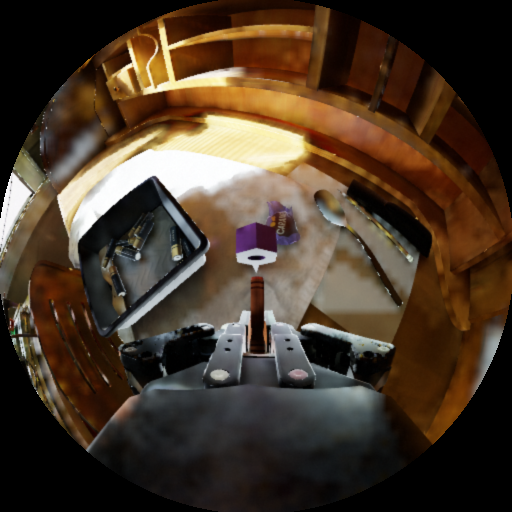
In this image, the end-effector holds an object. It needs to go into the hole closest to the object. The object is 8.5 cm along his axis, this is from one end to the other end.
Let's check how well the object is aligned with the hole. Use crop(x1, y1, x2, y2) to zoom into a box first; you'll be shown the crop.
crop(220, 220, 330, 330)
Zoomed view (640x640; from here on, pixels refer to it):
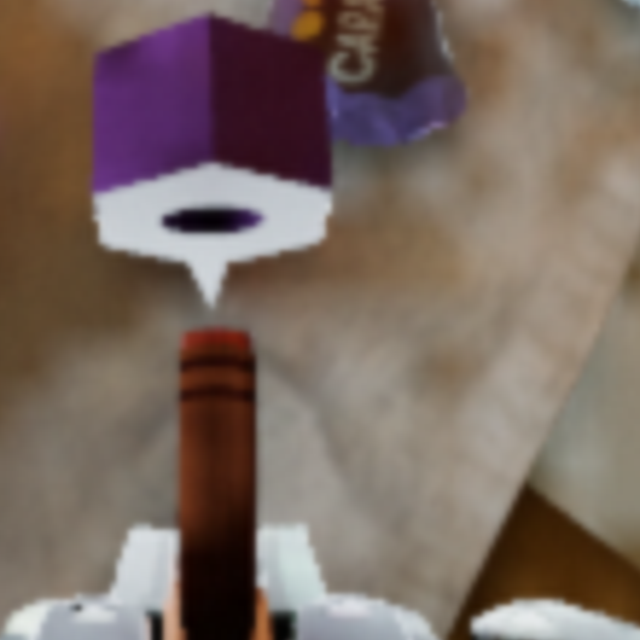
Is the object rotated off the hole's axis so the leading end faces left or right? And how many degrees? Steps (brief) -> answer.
Leading end at (216, 334)
30 mm back along its center line: (217, 516)
If it were straight, that would be at (221, 518)
The difference has a component of 3.7 px left
At about 6.5 px/mm, that's 3.7 / 6.5 = 0.6 mm
Its tail end leans asin(0.6 / 30) = 1° that way, so its leading end points right
So: 1 degree right
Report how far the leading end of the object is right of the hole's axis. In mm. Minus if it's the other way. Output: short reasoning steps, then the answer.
Leading end at (216, 334), hole at (212, 220)
Gap along the axis ≈ 18.9 mm
Pushed straight in, it lands at (214, 227)
Its miss has a component of 1.7 px right
Scale that way ≈ 5.96 px/mm
Offset = 1.7 / 5.96 = 0.3 mm
So: 0.3
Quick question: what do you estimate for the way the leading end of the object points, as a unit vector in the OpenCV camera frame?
[0.00, -0.89, 0.46]
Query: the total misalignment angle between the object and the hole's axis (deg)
4
